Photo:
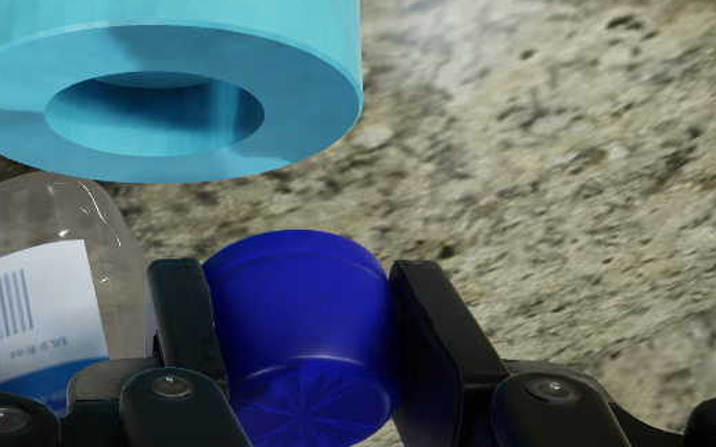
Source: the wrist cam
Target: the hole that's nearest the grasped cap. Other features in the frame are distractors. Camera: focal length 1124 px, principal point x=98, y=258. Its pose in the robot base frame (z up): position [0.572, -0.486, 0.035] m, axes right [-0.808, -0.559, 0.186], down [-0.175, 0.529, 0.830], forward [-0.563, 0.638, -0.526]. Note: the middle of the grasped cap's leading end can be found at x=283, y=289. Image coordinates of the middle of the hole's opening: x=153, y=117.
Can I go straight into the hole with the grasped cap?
Not yet. Tilt the grasped cap's rear end 4° left and 24° away from the camera, pivoting on its leading end. Move the grasped cap 20.5 mm left and 5.8 mm away from the camera. Then slide it straight in.
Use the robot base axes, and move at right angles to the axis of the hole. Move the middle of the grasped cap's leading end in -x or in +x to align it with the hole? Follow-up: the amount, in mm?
+x, 11.4 mm
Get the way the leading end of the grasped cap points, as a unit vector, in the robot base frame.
[-0.22, 0.00, -0.98]
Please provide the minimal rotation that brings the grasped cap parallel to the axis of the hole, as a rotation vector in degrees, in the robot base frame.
[-21, -12, 5]
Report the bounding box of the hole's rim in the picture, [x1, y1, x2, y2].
[43, 71, 264, 156]
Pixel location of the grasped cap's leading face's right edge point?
x=384, y=283
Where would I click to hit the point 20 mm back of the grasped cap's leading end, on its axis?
x=299, y=400
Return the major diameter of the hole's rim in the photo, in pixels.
221 px
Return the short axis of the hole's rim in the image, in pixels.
85 px
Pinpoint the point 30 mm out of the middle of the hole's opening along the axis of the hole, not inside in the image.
x=151, y=292
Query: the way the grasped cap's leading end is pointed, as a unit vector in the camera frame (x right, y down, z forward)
[-0.01, -0.77, 0.63]
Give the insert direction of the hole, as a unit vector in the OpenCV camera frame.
[0.03, -0.96, 0.26]
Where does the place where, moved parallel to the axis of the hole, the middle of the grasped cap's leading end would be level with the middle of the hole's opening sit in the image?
x=280, y=101
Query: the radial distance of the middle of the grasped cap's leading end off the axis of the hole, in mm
21.3 mm
